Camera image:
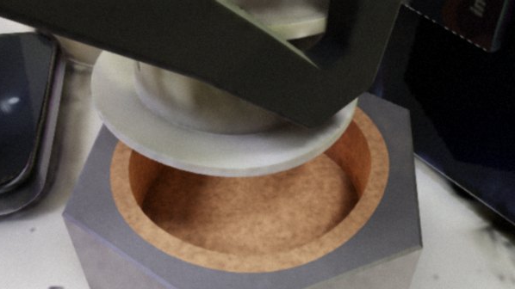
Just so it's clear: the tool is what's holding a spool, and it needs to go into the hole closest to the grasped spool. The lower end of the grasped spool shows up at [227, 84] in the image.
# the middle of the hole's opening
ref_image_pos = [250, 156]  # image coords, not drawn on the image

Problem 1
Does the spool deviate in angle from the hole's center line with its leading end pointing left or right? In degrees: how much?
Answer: left, 5.0 degrees
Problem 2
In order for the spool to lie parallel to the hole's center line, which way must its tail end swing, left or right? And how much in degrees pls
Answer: left, 5.0 degrees
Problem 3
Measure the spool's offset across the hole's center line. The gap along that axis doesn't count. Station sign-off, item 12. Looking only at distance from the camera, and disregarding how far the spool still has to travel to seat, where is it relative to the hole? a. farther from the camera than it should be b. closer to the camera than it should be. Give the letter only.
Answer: a
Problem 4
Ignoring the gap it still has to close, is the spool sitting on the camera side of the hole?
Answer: No
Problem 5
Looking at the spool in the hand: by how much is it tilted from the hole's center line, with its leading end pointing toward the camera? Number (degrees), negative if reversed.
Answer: 1.1
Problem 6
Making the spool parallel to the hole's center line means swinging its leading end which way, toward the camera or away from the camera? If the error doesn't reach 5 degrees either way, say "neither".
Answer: neither
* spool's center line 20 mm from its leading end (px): [233, 1]
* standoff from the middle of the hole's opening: 19.7 mm
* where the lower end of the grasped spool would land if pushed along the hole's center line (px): [230, 149]
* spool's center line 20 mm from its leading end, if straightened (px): [224, 2]
